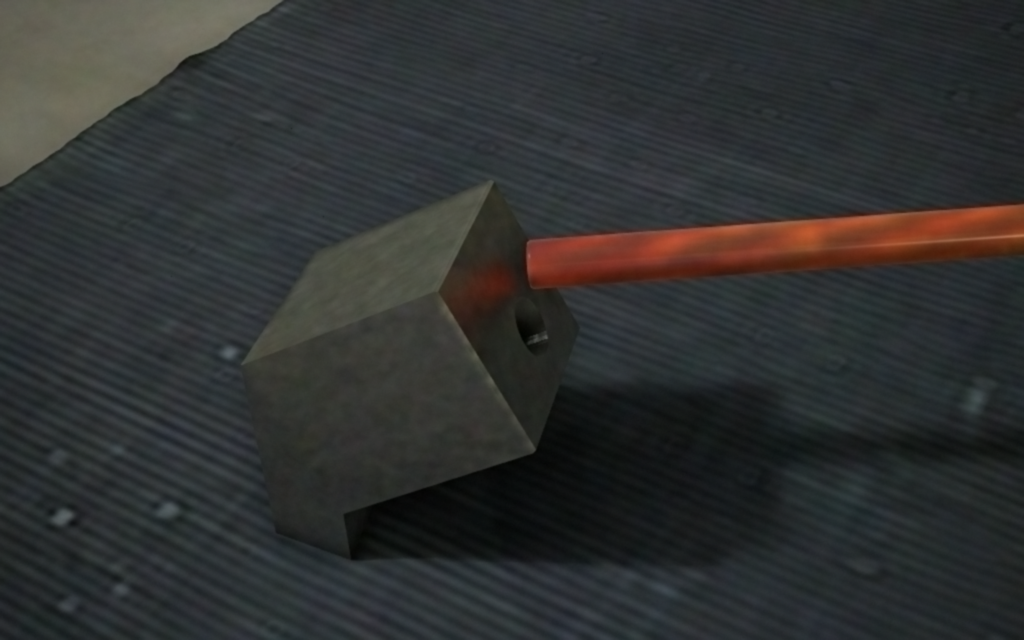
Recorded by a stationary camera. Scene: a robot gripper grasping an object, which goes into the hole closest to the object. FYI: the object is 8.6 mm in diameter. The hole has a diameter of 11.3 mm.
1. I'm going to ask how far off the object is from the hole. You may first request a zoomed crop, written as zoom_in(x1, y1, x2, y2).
zoom_in(450, 90, 700, 340)
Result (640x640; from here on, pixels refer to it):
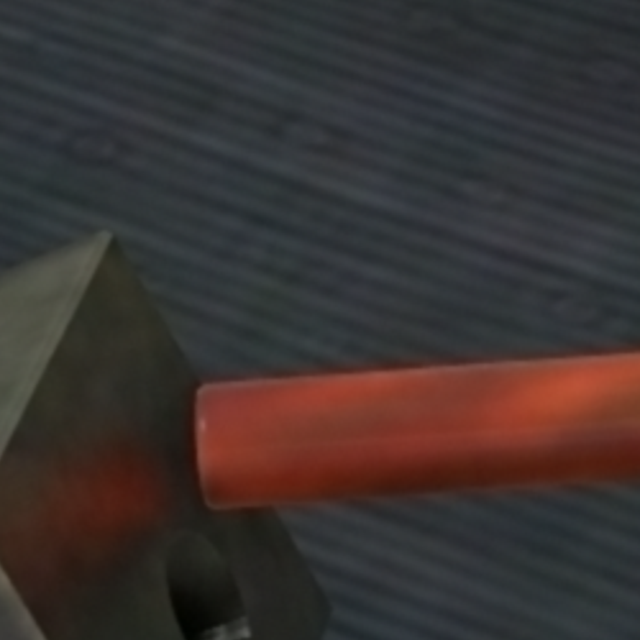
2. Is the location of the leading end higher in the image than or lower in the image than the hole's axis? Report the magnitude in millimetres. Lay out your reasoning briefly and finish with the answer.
Leading end at (203, 447), hole at (208, 606)
Gap along the axis ≈ 3.9 mm
Pushed straight in, it lands at (155, 465)
Its miss has a component of 150.9 px toward the top of the picture
Scale that way ≈ 14.47 px/mm
Offset = 150.9 / 14.47 = 10.4 mm
So: 10.4 mm higher
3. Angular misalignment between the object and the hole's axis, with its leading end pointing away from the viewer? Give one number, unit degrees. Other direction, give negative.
-18
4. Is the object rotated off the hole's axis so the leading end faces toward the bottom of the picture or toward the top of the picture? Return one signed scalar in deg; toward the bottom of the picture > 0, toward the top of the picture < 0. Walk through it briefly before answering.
Leading end at (203, 447)
20 mm back along its center line: (494, 426)
If it were straight, that would be at (459, 350)
The difference has a component of 82.8 px toward the bottom of the picture
At about 14.84 px/mm, that's 82.8 / 14.84 = 5.6 mm
Its tail end leans asin(5.6 / 20) = 16° that way, so its leading end points toward the top of the picture
So: -16
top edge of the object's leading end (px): (199, 384)
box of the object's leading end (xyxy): [194, 384, 211, 509]
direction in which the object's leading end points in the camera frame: [-0.99, 0.07, 0.13]
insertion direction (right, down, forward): [-0.85, 0.31, 0.43]
